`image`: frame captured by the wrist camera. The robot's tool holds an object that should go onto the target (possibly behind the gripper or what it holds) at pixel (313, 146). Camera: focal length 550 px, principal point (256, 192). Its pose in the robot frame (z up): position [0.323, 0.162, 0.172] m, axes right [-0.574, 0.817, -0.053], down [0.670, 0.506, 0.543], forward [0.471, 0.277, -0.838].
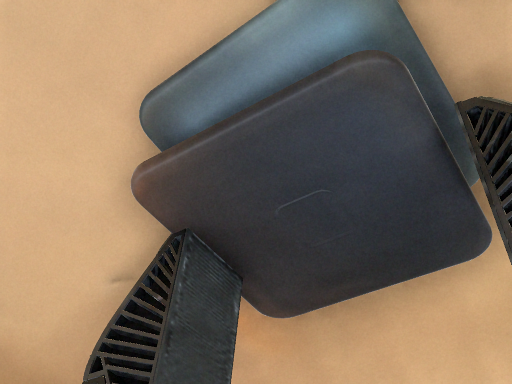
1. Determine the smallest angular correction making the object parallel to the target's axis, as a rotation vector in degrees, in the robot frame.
[7, -9, 0]
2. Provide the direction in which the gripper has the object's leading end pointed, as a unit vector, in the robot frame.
[-0.15, -0.12, -0.98]
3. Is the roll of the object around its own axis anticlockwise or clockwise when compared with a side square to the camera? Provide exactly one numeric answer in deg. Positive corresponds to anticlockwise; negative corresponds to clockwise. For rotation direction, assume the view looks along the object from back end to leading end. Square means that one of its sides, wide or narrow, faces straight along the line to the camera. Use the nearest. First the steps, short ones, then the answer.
Across its leading end, its midline runs from (203, 256) to (453, 155)
Square to the camera, that would run from (178, 217) to (460, 204)
So it's rolled about 27° anticlockwise
Final answer: 27
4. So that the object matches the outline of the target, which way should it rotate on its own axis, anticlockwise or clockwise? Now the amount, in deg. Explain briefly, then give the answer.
Across its leading end, its midline runs from (203, 256) to (453, 155)
Matched to the target, that would run from (208, 260) to (450, 150)
So it's rolled about 3° clockwise
Final answer: Anticlockwise, 3 degrees
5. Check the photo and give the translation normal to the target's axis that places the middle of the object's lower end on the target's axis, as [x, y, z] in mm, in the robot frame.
[-9.2, -7.5, 0.0]
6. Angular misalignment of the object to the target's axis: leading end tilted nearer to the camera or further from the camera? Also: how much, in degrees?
Nearer, 11 degrees
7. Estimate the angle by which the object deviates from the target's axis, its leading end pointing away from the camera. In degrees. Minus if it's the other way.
-11
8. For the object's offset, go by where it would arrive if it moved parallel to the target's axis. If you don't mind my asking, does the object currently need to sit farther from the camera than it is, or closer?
closer
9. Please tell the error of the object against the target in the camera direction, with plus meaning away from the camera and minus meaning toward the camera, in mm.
+11.9 mm
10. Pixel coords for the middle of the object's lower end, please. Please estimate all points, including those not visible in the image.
(315, 211)
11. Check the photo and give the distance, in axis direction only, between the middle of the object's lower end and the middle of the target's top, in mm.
14.3 mm
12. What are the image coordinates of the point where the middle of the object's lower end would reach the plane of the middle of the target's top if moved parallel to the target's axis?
(313, 182)
